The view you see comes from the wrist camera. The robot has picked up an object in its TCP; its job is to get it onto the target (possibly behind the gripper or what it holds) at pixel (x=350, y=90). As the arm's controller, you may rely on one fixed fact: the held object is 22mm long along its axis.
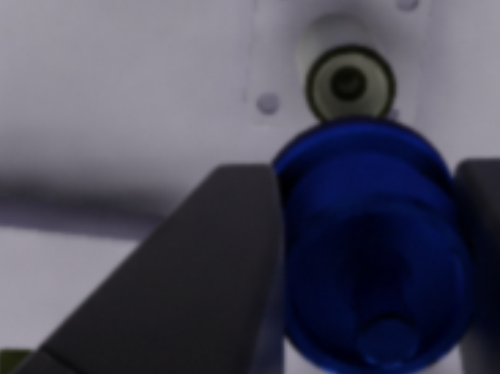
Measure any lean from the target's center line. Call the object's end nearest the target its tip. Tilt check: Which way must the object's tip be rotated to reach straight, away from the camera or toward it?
The tip must be rotated 3° away from the camera.
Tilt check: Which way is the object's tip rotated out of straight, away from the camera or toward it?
The tip is rotated 3° toward the camera.
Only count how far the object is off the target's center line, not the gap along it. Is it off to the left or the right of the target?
left
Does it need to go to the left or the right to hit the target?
right
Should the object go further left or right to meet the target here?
right
